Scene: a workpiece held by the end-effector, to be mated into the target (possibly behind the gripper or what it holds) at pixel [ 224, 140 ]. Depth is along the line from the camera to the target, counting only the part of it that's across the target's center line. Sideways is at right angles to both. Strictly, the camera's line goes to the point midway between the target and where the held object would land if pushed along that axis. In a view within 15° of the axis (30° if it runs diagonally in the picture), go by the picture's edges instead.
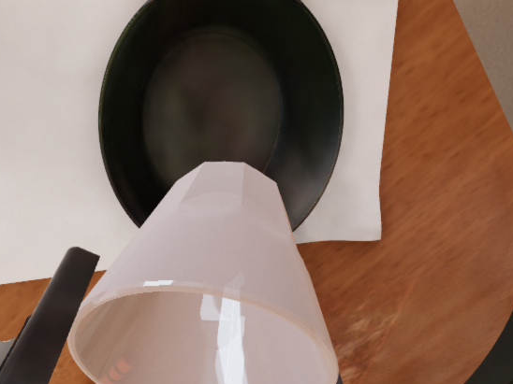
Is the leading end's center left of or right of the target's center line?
Left

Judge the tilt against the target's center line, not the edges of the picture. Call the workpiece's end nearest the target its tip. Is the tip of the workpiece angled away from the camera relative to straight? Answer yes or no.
no

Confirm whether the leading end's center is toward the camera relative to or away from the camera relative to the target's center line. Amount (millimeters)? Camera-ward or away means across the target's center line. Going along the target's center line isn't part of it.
Away, 14.5 mm

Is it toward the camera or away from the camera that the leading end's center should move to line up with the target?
Toward

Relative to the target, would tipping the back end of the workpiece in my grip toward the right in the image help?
Yes

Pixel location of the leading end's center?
(227, 207)

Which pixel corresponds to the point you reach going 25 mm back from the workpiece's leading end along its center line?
(217, 265)

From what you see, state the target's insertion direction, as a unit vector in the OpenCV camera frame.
[-0.11, -0.47, 0.87]

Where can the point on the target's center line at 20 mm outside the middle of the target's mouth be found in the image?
(234, 153)

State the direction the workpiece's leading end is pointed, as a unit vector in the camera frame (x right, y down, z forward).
[0.14, -0.73, 0.67]

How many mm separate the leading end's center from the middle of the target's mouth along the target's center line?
Unclear from nearly end-on: roughly 10 to 25 mm. A look from the side would help.

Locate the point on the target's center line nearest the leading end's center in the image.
(232, 151)

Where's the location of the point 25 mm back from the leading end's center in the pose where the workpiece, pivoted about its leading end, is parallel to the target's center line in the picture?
(242, 240)

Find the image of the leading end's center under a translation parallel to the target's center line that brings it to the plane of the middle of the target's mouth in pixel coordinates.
(220, 191)
